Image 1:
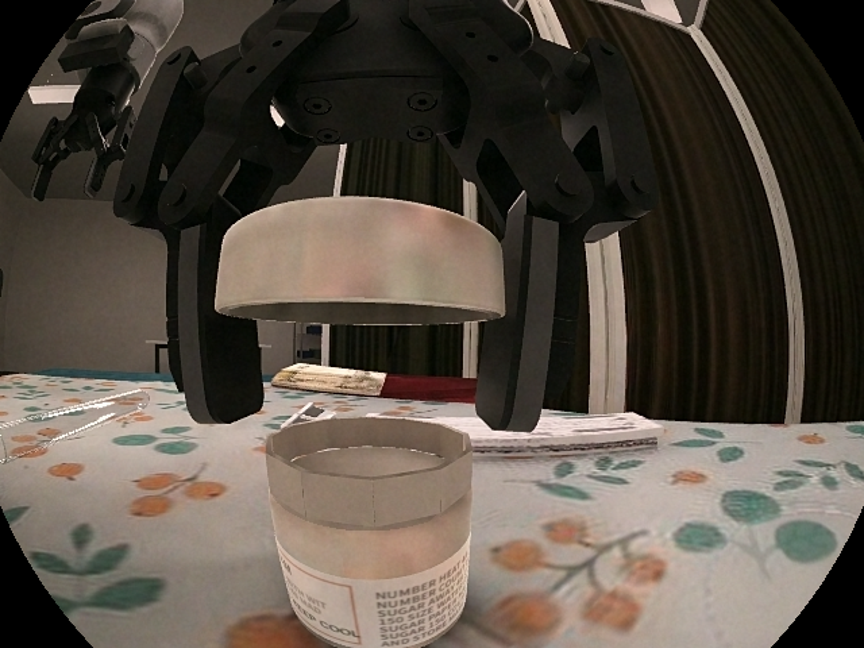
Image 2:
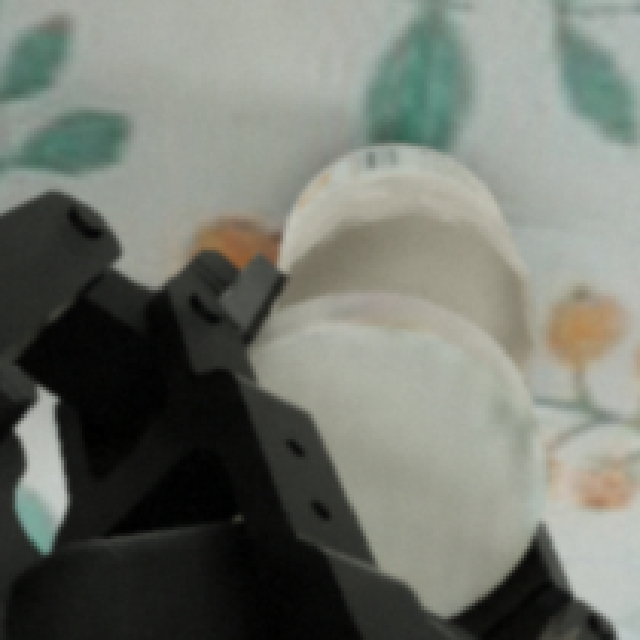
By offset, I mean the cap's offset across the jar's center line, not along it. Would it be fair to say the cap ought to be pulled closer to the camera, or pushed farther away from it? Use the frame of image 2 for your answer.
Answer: pulled

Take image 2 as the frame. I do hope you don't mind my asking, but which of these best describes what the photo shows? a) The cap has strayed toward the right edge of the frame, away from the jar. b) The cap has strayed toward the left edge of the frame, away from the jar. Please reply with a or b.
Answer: b
